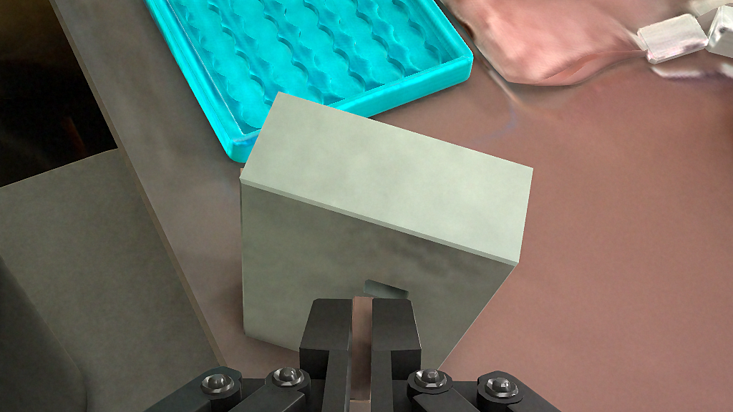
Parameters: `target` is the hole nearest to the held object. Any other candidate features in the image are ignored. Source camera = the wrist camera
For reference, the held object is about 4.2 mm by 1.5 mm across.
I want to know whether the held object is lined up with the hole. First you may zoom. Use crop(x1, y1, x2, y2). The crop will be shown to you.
crop(280, 202, 490, 412)
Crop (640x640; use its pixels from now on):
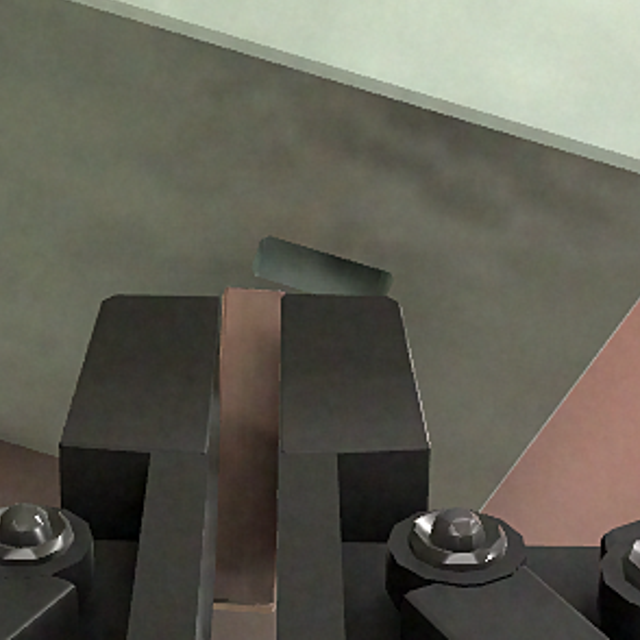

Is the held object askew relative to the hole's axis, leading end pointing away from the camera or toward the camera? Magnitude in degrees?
away, 3°

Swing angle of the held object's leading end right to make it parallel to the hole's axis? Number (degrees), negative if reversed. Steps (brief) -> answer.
Leading end at (254, 293)
20 mm back along its center line: (242, 583)
If it were straight, that would be at (172, 576)
The difference has a component of 68.9 px right
At about 16.2 px/mm, that's 68.9 / 16.2 = 4.3 mm
Its back end leans asin(4.3 / 20) = 12° that way, so its leading end points left
So: 12

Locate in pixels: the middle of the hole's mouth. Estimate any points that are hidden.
(321, 274)

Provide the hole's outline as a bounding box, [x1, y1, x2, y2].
[249, 233, 396, 313]

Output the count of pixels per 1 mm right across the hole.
14.8

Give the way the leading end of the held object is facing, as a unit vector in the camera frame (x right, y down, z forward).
[0.04, -0.81, 0.58]

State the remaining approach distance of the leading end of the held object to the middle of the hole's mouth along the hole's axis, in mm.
2.5 mm

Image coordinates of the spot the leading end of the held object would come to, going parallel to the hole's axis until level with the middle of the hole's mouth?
(264, 260)

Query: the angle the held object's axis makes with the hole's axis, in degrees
13°
